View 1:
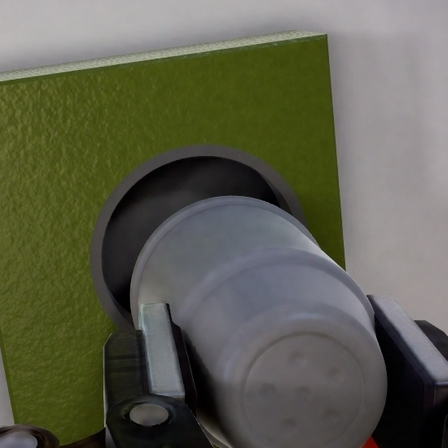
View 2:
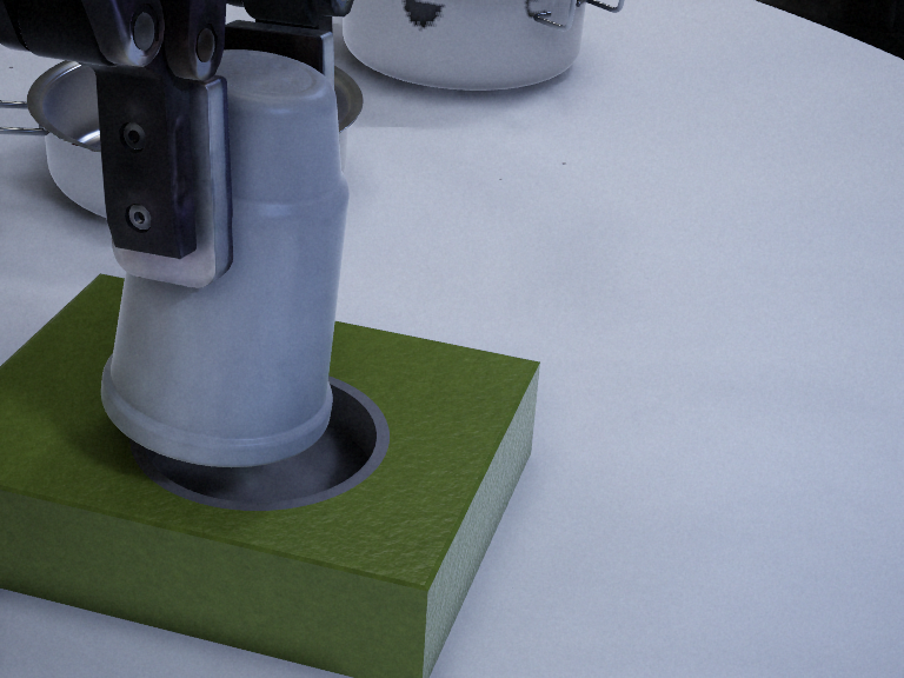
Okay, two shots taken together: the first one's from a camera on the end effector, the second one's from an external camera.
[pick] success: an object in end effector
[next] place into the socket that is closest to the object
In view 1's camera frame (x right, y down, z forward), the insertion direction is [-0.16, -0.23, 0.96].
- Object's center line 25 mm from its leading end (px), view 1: (248, 320)

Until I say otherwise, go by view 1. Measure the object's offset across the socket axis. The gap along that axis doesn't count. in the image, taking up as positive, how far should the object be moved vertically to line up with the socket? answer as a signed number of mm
+7.3 mm

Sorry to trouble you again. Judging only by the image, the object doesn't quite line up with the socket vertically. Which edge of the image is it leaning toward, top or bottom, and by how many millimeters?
Bottom, 7.3 mm
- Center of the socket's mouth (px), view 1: (201, 254)
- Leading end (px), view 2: (216, 404)
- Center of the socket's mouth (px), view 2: (260, 433)
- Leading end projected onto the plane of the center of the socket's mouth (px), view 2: (217, 435)
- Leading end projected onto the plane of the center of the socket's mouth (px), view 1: (221, 283)
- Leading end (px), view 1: (228, 293)
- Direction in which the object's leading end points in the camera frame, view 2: [-0.19, 0.86, 0.48]

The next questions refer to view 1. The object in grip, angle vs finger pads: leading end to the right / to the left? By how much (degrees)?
0°
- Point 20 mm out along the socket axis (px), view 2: (260, 349)
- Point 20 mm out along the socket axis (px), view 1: (220, 280)

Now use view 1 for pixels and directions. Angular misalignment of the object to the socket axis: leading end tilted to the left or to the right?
Right

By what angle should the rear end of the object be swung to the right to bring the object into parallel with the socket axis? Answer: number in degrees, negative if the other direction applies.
4

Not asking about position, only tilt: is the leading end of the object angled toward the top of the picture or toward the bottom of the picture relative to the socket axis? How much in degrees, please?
6° down

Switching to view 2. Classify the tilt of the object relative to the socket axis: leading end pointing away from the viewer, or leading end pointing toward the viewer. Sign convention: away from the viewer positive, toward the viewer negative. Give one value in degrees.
0

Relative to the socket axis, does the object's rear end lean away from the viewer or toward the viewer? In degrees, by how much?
0°

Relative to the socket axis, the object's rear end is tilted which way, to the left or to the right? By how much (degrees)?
8° right

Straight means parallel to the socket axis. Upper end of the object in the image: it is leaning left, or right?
right
